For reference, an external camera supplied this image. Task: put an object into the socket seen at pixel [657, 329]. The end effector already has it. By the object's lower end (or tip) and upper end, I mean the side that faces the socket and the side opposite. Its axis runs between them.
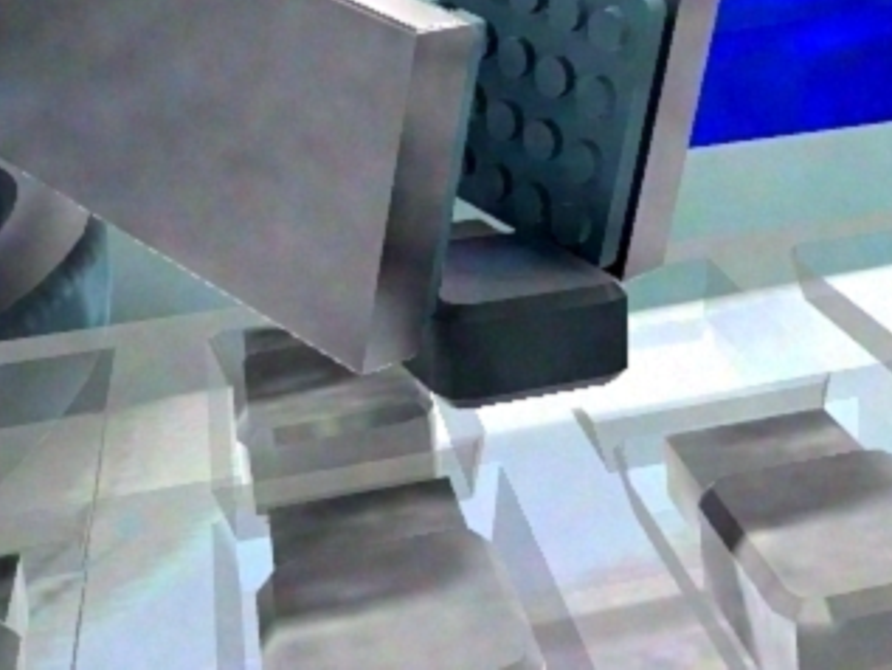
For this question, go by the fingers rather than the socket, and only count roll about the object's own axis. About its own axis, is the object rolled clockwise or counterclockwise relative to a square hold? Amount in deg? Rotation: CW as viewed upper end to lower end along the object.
Clockwise, 25°

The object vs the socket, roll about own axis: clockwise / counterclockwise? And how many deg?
Counterclockwise, 11°

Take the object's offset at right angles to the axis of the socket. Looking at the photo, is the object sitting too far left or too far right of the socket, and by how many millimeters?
Too far left, 15 mm

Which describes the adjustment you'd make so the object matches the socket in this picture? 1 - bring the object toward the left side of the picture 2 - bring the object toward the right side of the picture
2

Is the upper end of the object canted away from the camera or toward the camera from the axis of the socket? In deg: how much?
Away, 2°

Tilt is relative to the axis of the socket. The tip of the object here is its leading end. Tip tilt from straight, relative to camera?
2° toward the camera.

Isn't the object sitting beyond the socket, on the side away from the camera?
No

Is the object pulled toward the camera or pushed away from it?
pulled

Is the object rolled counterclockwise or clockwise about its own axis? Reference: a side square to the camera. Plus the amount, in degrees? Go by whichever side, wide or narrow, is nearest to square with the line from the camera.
Counterclockwise, 20°
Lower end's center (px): (472, 342)
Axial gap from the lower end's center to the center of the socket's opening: 6 mm
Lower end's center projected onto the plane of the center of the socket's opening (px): (478, 412)
